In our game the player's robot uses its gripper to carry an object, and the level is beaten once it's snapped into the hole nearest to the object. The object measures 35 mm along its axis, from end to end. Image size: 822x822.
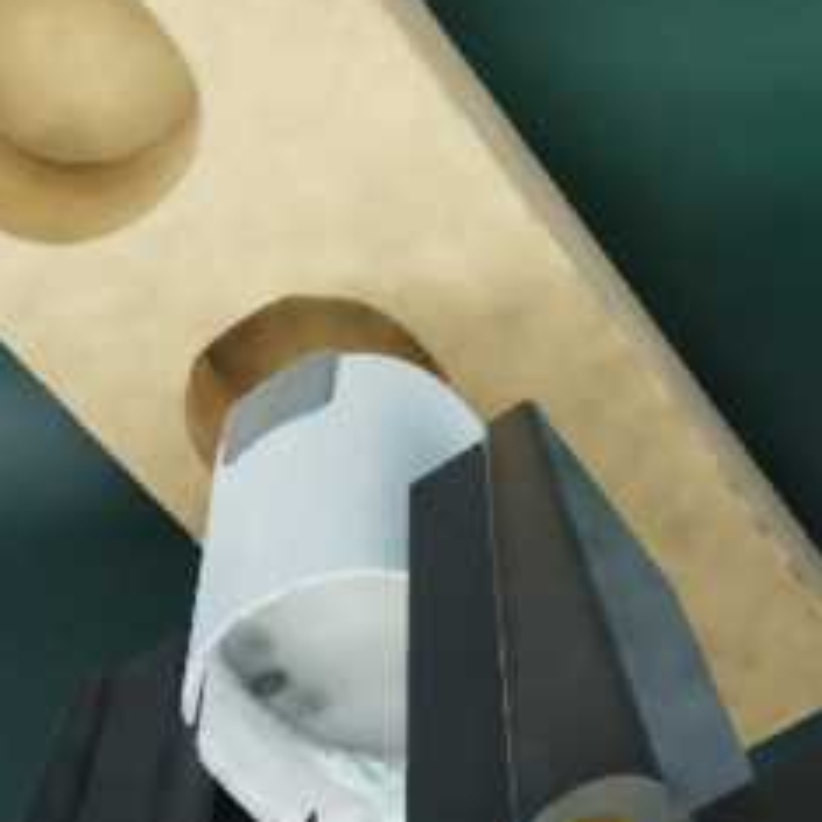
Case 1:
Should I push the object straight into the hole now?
Not yet. Shift the object 3.8 mm left and 6.8 mm to the far side. Then slide it straight in.
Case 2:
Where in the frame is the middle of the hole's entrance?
(325, 422)
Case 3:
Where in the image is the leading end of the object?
(364, 479)
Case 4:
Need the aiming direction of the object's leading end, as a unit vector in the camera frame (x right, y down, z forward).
[-0.05, -0.52, 0.86]
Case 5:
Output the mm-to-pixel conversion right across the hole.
9.2
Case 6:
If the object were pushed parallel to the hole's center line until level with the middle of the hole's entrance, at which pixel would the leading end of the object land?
(358, 366)
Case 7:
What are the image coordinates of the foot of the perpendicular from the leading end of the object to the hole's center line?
(327, 539)
